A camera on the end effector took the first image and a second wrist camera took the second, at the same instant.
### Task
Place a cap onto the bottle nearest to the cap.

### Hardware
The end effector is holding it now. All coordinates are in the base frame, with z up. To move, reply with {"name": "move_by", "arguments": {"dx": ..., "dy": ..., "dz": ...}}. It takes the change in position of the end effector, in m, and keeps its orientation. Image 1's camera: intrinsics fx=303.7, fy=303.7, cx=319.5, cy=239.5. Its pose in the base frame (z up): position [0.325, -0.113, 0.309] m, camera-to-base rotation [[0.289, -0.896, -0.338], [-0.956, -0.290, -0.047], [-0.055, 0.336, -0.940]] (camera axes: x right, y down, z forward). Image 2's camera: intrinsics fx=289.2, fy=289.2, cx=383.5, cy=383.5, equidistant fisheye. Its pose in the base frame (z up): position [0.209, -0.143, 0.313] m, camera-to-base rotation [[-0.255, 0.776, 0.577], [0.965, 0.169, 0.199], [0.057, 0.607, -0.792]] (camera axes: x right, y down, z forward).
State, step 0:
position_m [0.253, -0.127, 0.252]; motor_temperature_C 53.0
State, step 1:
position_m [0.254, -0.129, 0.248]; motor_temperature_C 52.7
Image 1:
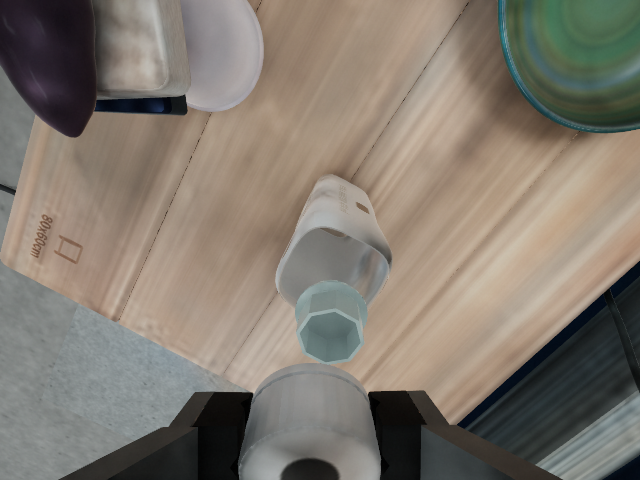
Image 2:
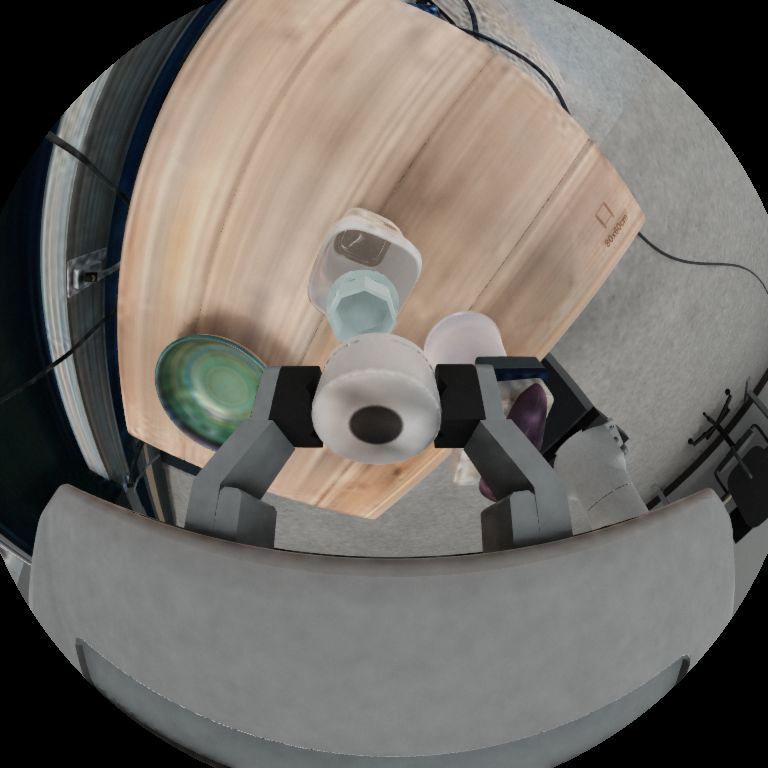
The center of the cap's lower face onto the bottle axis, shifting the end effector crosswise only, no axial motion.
{"name": "move_by", "arguments": {"dx": -0.002, "dy": -0.005, "dz": 0.000}}
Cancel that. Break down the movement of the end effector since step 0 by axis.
[0.001, -0.002, -0.004]
